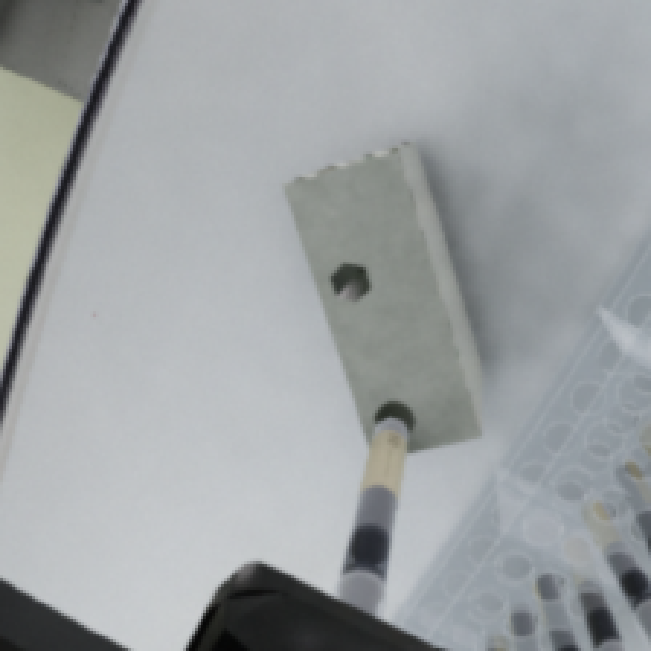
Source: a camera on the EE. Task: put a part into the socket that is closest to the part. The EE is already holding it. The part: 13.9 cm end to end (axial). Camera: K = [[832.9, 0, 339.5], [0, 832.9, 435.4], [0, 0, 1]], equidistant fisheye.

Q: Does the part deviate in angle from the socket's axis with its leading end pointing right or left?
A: Left
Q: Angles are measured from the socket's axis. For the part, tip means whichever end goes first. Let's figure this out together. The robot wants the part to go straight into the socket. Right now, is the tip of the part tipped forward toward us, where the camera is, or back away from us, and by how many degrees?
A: Forward toward us, 2 degrees.
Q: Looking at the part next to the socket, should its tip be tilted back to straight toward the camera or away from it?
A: Its tip should be tilted back away from the camera.
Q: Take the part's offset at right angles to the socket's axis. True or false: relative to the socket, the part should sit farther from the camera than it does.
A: False
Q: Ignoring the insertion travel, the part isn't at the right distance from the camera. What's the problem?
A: It's too far from the camera.
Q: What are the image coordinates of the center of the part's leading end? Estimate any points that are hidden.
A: (392, 430)
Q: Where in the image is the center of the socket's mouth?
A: (394, 420)
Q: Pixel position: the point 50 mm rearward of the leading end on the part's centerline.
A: (375, 517)
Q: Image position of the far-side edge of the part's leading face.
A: (388, 443)
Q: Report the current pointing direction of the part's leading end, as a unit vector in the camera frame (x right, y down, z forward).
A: [0.13, -0.42, 0.90]
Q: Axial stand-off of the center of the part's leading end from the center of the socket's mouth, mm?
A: 2.1 mm
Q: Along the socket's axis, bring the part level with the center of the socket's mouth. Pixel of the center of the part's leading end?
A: (392, 427)
